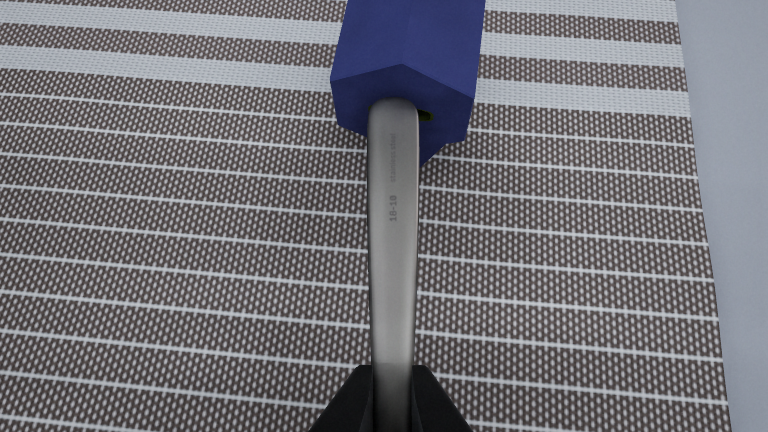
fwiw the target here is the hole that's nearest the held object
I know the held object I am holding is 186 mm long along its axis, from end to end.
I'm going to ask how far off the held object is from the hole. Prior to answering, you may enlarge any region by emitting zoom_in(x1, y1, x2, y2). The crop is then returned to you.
zoom_in(300, 20, 540, 260)
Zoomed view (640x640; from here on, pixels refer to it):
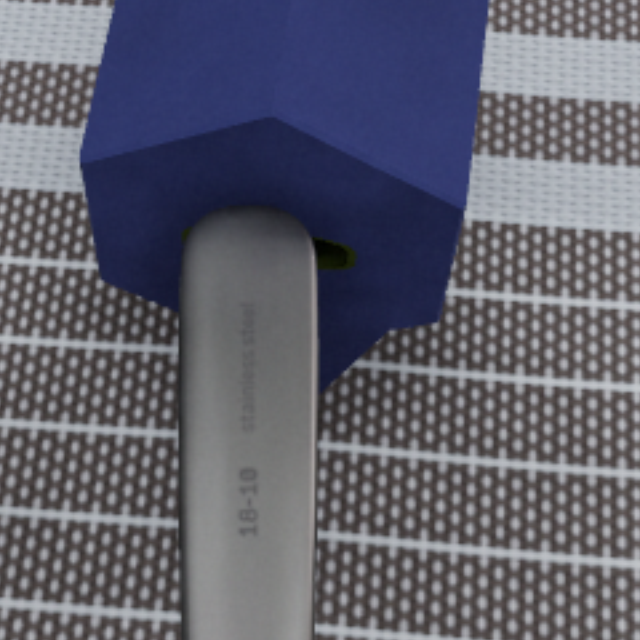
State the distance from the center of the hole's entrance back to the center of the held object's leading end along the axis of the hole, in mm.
0.2
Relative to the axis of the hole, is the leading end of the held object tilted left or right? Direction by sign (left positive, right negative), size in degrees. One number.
8
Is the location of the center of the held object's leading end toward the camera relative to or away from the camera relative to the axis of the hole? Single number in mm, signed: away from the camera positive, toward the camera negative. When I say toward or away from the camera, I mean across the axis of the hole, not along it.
-6.9
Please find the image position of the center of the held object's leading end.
(249,207)
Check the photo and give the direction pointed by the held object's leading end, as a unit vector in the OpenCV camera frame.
[0.01, -0.90, 0.43]
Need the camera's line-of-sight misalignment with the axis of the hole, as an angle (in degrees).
57
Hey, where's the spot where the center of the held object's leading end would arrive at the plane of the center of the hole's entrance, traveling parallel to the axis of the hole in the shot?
(249,205)
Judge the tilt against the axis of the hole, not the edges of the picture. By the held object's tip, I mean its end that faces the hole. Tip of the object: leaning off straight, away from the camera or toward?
Away
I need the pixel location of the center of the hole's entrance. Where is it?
(268,248)
